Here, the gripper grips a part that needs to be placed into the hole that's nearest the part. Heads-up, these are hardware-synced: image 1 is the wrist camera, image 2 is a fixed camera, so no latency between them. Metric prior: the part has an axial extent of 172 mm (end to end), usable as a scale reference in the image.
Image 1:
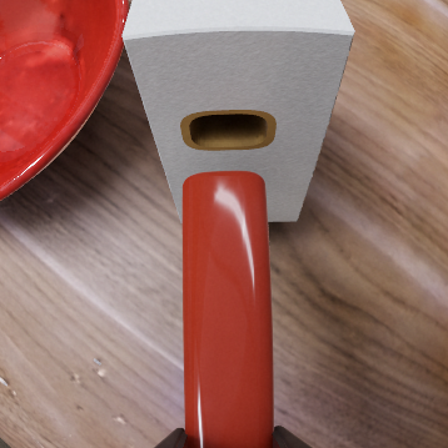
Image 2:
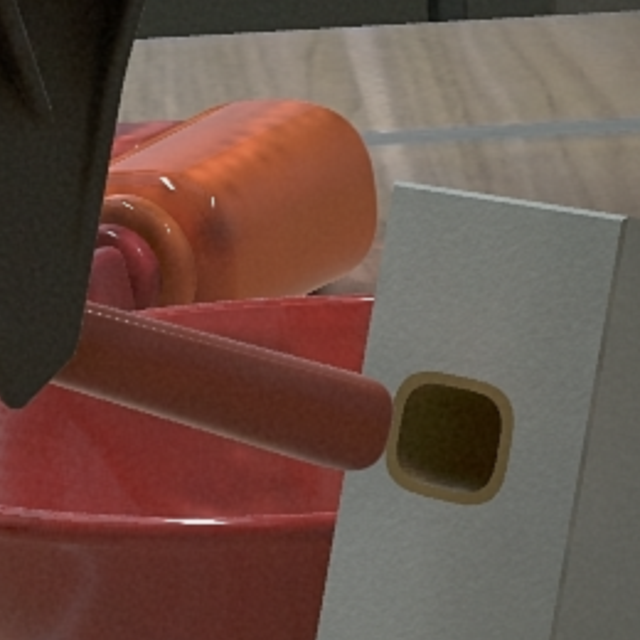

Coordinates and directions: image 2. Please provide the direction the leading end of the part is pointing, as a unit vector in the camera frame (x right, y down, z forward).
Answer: [0.74, 0.20, 0.65]

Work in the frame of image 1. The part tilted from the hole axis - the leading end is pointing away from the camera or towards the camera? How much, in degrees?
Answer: Away, 5.8°

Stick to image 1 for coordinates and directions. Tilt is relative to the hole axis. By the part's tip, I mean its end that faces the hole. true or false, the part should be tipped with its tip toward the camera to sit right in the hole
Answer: true

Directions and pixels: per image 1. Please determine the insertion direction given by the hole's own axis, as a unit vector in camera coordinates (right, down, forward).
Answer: [0.01, -0.95, 0.31]

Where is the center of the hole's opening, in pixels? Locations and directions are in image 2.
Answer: (448, 437)

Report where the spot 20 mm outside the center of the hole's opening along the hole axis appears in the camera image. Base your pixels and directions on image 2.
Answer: (340, 423)

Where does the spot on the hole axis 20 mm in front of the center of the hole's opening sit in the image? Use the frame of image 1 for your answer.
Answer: (230, 194)

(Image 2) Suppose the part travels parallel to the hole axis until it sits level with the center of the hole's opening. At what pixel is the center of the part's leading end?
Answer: (441, 436)

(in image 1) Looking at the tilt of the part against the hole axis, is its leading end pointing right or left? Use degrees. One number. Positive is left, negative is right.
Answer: 0.9

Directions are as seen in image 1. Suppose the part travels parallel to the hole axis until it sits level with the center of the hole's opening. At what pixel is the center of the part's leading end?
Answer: (222, 131)

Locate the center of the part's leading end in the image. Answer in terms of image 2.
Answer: (355, 424)

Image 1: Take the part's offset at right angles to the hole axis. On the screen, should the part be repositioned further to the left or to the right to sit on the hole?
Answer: It should be repositioned further to the right.

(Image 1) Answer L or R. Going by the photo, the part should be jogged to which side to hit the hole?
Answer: R

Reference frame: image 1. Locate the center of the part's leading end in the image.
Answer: (223, 180)

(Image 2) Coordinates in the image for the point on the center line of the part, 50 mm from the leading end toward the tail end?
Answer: (78, 349)

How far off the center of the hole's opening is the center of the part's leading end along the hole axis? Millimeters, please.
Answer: 16 mm

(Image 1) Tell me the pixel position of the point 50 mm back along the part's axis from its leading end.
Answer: (229, 387)

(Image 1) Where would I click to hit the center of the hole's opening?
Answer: (228, 131)

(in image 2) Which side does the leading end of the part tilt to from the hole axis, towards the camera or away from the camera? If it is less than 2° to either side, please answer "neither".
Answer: neither
